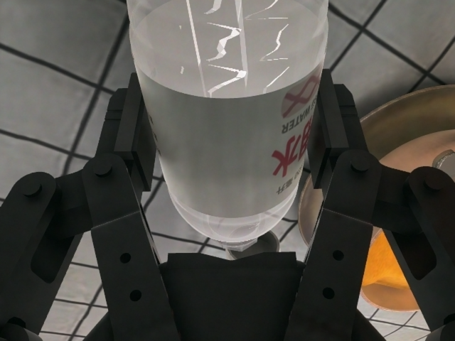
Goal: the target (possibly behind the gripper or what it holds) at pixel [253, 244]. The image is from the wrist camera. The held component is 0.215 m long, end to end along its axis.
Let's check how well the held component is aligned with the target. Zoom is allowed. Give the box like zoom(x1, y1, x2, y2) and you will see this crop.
zoom(130, 90, 360, 320)
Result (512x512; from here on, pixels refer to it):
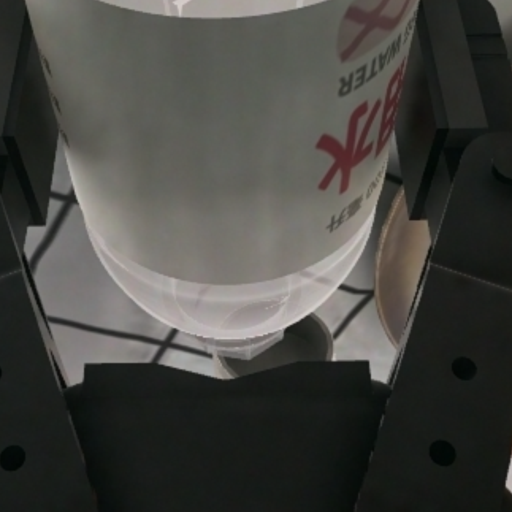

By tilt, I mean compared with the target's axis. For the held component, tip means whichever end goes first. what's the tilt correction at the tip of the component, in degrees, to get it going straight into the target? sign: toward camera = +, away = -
+12.6°

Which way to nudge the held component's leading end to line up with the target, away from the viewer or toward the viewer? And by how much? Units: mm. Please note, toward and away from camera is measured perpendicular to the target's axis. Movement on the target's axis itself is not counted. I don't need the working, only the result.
away, 0.7 mm

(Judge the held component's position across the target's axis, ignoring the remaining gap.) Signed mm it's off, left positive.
8.9 mm

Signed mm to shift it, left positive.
-8.9 mm

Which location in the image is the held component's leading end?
(237, 313)

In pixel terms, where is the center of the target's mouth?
(274, 343)

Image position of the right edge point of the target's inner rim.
(328, 344)

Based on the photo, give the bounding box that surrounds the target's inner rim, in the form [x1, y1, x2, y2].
[221, 304, 327, 386]

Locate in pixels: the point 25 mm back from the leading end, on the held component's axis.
(235, 253)

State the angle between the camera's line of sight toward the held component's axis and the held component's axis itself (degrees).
29.9°

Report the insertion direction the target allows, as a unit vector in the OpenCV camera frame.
[0.02, 0.78, 0.62]

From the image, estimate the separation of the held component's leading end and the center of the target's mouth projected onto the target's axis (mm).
11.1 mm

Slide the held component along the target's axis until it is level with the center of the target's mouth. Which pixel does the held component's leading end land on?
(237, 344)

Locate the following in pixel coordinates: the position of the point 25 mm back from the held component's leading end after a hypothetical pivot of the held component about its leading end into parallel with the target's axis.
(236, 233)
